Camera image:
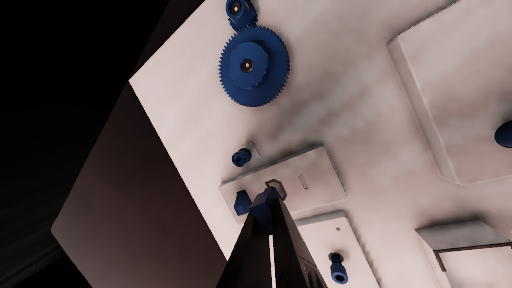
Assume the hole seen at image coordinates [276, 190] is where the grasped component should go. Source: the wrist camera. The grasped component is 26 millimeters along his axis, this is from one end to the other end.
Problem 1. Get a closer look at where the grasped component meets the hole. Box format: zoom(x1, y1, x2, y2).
zoom(230, 120, 330, 220)
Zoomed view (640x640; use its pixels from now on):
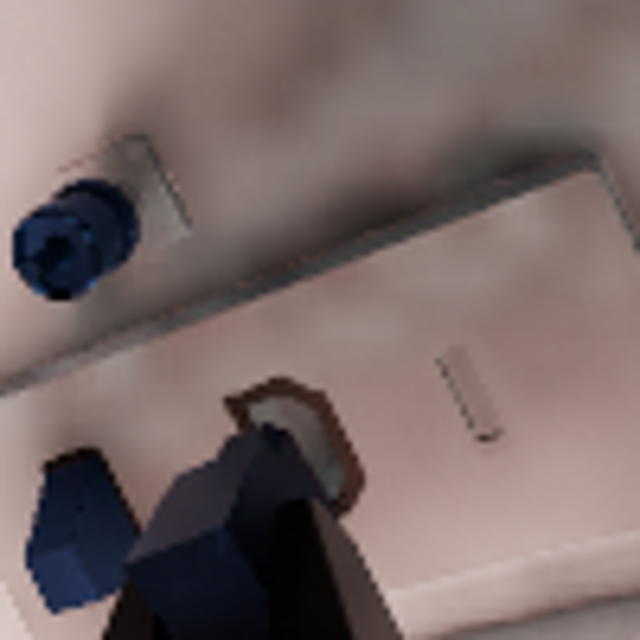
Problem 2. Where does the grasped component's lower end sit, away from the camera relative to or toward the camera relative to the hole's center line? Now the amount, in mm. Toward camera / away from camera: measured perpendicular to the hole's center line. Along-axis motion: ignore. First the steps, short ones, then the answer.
Leading end at (287, 485), hole at (299, 451)
Gap along the axis ≈ 28.4 mm
Pushed straight in, it lands at (323, 380)
Its miss has a component of 74.3 px toward the camera
Scale that way ≈ 5.98 px/mm
Offset = 74.3 / 5.98 = 12.4 mm
Answer: Toward, 12.4 mm
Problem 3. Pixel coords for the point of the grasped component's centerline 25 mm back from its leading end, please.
(232, 628)
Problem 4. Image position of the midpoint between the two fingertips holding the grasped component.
(241, 540)
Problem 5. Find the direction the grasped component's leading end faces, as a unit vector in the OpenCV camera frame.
[0.32, -0.23, 0.92]
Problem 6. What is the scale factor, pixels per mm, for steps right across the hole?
6.8
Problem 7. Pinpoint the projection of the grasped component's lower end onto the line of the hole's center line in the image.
(259, 568)
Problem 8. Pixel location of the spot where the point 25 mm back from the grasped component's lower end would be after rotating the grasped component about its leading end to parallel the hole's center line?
(237, 626)
